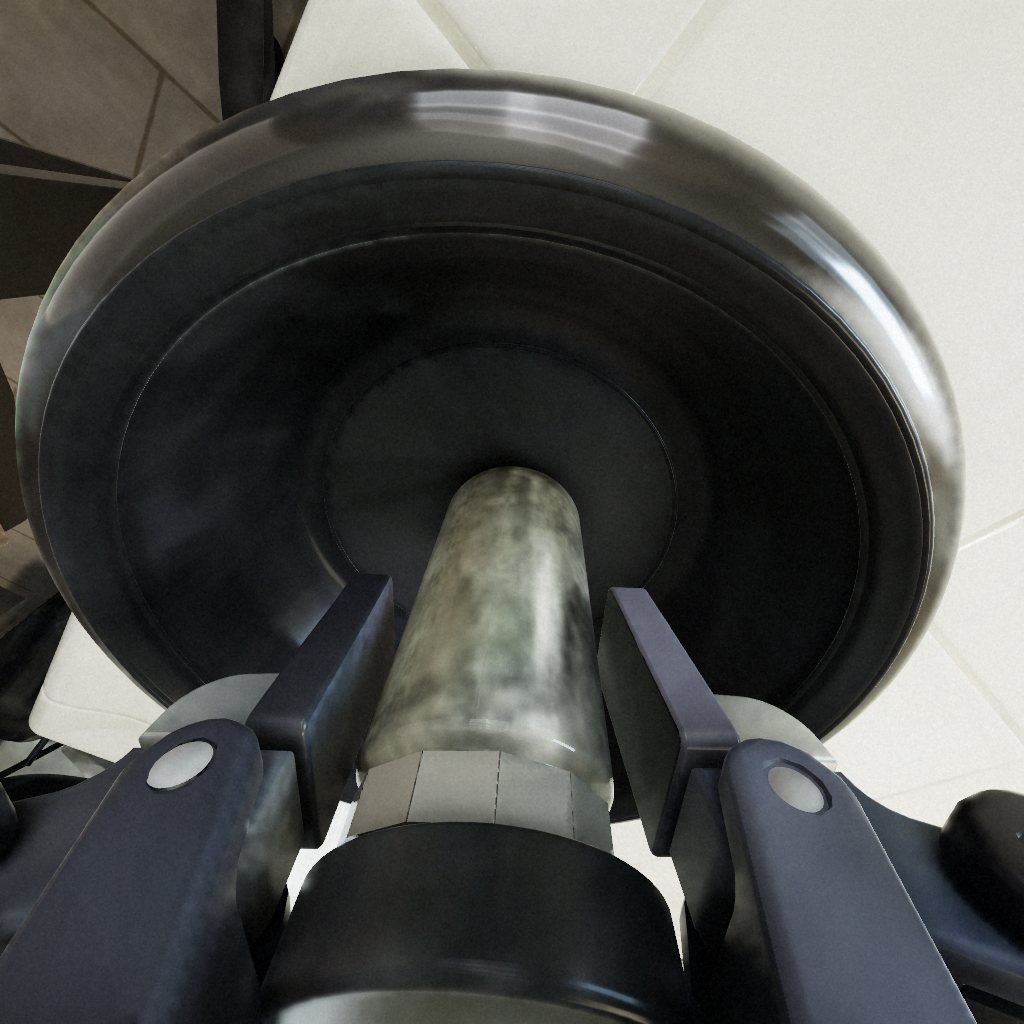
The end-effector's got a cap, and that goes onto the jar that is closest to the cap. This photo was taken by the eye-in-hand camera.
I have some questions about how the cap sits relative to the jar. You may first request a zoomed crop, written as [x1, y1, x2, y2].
[220, 414, 830, 1024]
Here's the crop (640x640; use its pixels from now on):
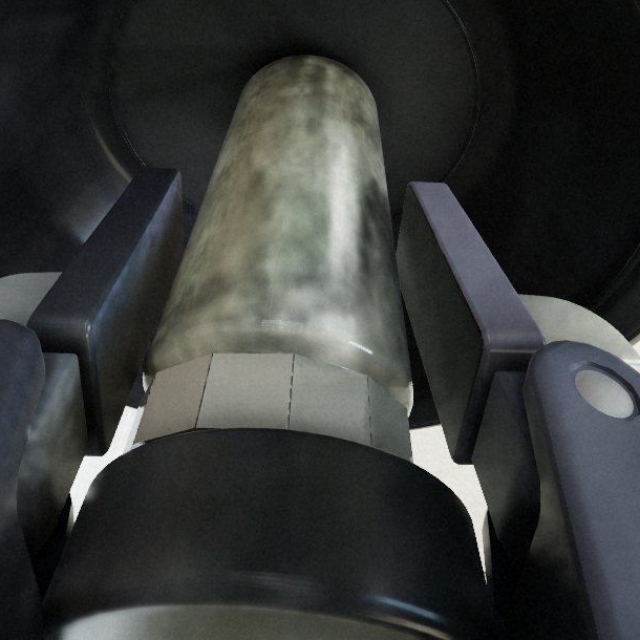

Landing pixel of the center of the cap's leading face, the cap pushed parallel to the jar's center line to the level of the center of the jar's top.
(281, 483)

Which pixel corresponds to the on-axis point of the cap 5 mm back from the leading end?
(272, 592)

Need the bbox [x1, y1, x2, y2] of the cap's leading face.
[87, 425, 471, 600]

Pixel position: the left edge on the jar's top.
(119, 475)

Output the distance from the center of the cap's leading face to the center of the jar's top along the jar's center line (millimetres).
4.2 mm

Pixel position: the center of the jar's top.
(266, 490)

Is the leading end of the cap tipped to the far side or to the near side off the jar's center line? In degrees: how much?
far side, 6°

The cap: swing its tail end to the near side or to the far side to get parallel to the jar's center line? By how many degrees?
far side, 6°

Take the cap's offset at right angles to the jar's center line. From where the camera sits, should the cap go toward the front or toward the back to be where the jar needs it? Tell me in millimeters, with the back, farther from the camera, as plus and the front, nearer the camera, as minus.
+3.2 mm

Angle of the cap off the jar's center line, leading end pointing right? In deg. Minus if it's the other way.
0

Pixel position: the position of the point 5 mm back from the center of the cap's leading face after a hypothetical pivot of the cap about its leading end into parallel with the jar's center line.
(272, 593)

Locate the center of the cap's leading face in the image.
(277, 530)

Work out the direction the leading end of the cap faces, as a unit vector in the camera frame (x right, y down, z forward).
[0.05, -0.45, 0.89]

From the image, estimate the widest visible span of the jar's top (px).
297 px

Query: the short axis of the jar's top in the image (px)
103 px
